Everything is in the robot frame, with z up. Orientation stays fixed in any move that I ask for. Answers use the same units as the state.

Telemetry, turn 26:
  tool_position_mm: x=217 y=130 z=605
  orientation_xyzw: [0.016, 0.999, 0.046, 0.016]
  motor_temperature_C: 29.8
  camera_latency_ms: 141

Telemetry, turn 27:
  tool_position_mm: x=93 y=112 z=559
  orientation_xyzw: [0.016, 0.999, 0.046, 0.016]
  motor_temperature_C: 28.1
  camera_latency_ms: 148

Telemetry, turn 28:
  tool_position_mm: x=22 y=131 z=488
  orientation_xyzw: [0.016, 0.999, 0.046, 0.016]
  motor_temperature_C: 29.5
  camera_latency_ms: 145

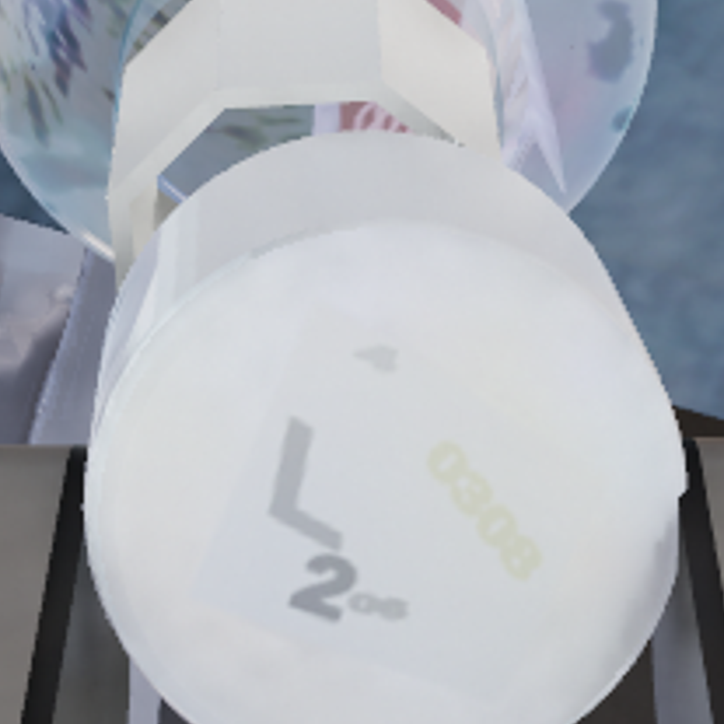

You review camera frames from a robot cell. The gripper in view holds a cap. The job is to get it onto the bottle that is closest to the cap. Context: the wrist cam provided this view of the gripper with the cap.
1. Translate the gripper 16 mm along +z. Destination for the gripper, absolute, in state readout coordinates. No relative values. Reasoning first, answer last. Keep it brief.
Now at x=22 y=131 z=488
Move by x=0 y=0 z=16
x: 22 + 0 = 22
y: 131 + 0 = 131
z: 488 + 16 = 504
Answer: x=22 y=131 z=504
